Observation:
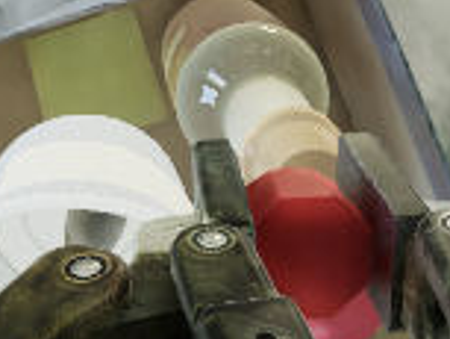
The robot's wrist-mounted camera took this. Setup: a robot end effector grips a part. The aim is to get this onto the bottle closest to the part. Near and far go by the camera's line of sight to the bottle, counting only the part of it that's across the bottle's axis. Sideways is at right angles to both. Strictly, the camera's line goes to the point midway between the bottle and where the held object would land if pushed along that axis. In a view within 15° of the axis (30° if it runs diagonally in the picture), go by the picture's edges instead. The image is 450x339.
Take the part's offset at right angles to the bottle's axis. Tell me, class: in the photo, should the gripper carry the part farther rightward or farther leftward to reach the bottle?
It should carry it farther rightward.
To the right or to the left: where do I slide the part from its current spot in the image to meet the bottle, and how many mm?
To the right, 8.0 mm
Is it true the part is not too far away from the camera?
Yes
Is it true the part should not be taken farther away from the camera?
No
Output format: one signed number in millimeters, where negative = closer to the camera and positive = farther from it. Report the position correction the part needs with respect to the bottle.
7.5
